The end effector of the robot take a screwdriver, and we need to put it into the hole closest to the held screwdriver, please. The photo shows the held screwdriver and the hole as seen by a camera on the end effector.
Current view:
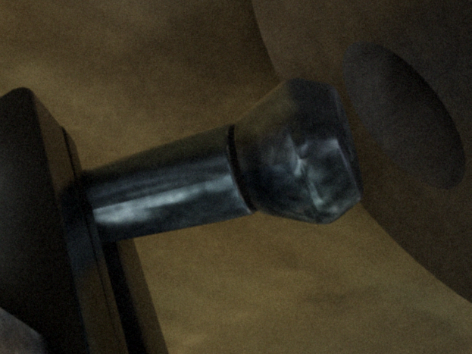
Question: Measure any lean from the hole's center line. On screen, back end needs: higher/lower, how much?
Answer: Lower, 19°

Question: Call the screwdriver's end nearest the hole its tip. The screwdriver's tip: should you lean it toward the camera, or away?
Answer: away
